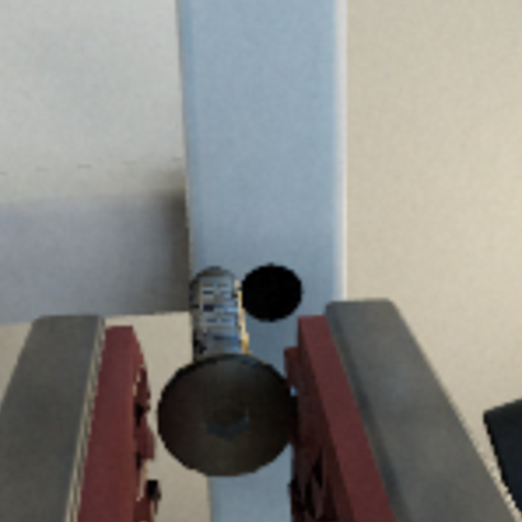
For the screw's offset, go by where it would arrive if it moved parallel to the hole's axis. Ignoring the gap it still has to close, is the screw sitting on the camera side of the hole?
Yes
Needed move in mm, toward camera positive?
-2.2 mm
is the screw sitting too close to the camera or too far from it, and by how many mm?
too close to the camera, 2.2 mm
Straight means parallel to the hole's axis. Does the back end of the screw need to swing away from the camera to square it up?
Yes
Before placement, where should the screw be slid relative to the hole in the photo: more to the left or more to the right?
It should be slid more to the right.
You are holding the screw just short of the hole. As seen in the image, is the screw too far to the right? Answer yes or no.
No
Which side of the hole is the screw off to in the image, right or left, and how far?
Left, 5.4 mm
